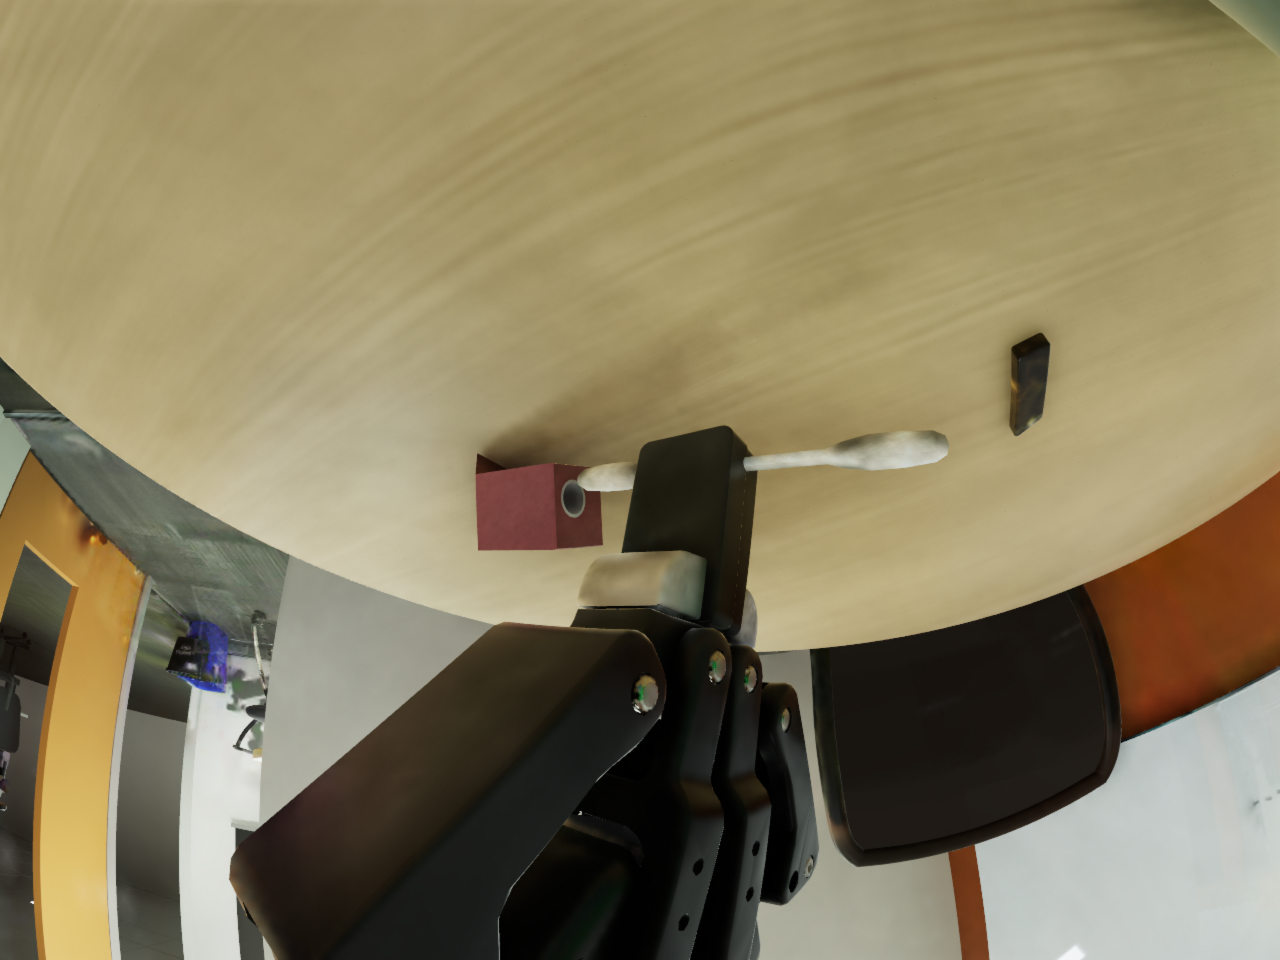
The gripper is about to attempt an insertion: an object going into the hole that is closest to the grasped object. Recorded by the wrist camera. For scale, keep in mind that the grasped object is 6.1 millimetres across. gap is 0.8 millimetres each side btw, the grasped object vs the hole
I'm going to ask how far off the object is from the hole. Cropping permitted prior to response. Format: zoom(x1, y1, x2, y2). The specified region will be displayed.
zoom(520, 410, 660, 550)
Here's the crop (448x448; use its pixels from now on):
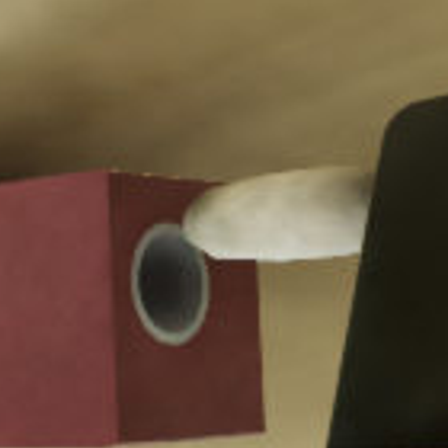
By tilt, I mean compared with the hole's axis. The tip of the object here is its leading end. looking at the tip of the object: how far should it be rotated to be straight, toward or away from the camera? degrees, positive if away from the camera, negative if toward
-6°
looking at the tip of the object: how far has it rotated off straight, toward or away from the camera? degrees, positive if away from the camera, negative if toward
+6°
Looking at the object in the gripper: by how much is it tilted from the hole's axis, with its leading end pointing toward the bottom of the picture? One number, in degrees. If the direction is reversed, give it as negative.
-1
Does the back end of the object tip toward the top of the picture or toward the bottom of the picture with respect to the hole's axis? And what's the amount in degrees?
1 degree down
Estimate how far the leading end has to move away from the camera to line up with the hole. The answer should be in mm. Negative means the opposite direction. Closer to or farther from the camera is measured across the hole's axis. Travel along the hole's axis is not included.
2.5
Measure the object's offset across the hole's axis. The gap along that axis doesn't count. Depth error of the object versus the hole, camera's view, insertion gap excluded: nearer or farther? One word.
nearer
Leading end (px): (194, 225)
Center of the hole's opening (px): (171, 283)
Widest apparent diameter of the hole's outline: 102 px
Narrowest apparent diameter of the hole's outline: 64 px
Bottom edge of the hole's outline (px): (176, 334)
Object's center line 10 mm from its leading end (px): (295, 215)
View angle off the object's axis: 46 degrees
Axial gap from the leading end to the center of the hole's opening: 4.8 mm
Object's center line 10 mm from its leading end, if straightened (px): (304, 212)
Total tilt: 6 degrees
